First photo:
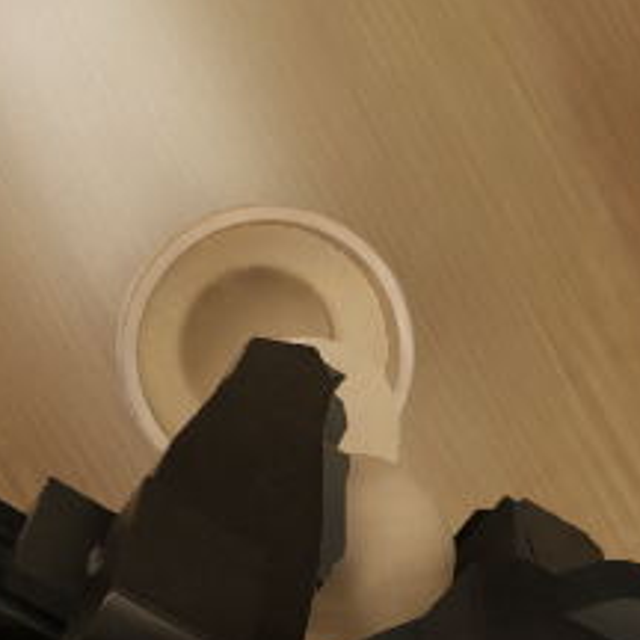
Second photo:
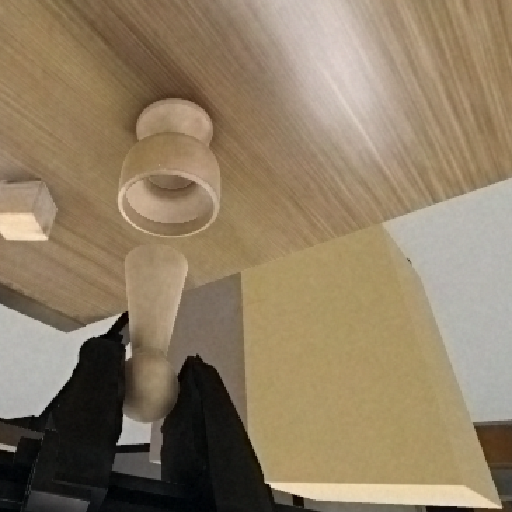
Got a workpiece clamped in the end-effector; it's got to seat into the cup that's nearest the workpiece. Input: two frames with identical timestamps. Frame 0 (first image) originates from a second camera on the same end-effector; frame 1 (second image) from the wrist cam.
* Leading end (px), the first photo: (305, 428)
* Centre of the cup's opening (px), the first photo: (269, 353)
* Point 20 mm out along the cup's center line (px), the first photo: (286, 362)
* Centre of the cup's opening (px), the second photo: (167, 207)
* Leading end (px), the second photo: (156, 264)
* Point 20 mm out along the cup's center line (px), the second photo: (164, 242)
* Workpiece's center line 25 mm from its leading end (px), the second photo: (151, 318)
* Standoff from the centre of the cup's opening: 36.6 mm
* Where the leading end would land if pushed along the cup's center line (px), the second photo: (163, 196)
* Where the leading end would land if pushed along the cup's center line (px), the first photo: (272, 400)

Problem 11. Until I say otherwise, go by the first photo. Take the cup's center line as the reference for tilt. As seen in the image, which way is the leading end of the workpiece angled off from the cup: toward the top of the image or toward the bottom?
top

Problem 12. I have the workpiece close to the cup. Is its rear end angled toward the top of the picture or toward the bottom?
Bottom

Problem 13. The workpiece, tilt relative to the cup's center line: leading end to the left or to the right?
Right

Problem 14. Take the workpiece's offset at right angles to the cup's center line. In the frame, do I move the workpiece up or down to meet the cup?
up

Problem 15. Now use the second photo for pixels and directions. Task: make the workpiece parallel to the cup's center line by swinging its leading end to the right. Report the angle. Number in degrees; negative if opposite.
1.2
